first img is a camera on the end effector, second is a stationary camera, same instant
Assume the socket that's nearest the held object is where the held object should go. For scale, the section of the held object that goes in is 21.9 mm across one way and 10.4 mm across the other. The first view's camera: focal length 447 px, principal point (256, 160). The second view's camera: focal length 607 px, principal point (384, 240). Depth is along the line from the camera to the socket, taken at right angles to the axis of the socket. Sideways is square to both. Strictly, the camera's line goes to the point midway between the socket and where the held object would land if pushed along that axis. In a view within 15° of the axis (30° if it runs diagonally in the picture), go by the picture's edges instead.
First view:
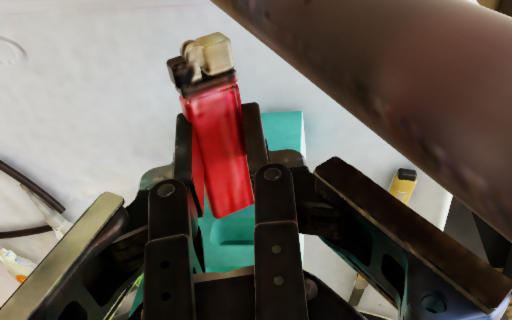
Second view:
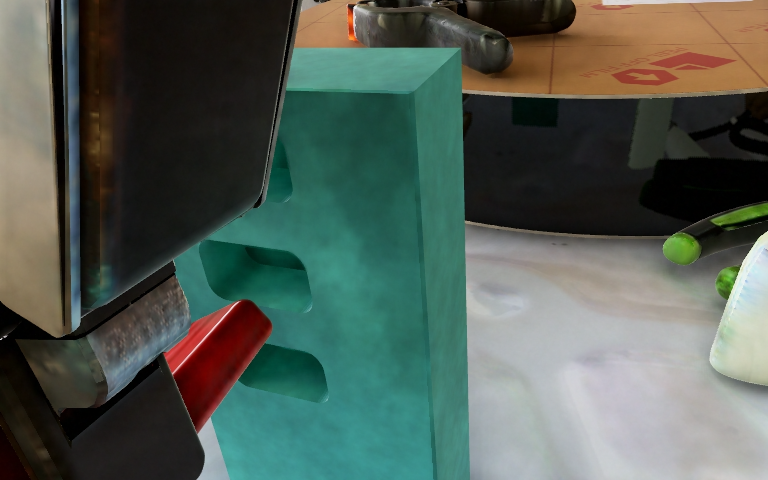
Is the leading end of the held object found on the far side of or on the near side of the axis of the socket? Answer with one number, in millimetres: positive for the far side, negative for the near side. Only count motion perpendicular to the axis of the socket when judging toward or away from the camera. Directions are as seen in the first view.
4.1
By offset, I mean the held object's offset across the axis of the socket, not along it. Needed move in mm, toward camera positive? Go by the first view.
4.1 mm
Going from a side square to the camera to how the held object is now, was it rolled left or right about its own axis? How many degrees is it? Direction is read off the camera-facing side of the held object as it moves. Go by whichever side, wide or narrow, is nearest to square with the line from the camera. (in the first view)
right, 14 degrees
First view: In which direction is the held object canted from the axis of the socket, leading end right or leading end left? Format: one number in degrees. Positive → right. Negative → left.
0
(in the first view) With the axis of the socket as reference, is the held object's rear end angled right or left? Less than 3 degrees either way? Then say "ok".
ok
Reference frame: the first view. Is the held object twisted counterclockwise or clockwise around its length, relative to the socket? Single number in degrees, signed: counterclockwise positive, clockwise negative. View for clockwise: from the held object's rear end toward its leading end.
32
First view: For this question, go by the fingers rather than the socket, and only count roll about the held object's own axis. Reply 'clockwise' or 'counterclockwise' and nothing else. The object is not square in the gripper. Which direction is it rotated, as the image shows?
counterclockwise
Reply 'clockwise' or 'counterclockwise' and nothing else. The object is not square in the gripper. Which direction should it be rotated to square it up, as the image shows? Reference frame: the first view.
clockwise
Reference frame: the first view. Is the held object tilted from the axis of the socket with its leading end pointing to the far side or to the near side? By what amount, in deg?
near side, 4 degrees
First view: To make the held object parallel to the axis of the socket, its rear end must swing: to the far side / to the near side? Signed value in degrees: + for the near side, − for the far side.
4
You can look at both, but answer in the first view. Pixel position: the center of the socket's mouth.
(240, 231)
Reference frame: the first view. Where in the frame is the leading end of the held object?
(233, 207)
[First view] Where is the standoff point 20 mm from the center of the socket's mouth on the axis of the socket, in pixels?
(232, 200)
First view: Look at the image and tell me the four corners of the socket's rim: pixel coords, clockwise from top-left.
(213, 218), (271, 217), (268, 245), (207, 245)
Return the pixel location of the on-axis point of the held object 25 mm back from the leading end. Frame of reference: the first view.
(222, 163)
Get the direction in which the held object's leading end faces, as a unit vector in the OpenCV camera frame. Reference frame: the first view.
[0.16, 0.80, 0.58]
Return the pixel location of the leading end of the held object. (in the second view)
(235, 322)
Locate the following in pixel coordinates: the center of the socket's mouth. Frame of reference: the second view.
(254, 276)
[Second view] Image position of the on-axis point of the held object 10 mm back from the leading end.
(209, 354)
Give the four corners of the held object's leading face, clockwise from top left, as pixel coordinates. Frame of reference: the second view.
(192, 320), (251, 291), (280, 324), (220, 349)
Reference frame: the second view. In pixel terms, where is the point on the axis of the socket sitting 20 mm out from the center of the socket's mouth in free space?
(201, 330)
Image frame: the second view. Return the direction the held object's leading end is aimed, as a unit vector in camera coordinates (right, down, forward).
[0.33, -0.55, 0.77]
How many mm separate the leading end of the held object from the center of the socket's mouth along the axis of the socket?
11.5 mm
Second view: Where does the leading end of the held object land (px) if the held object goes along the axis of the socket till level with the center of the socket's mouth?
(263, 291)
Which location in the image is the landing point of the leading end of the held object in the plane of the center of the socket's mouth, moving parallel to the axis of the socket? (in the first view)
(238, 224)
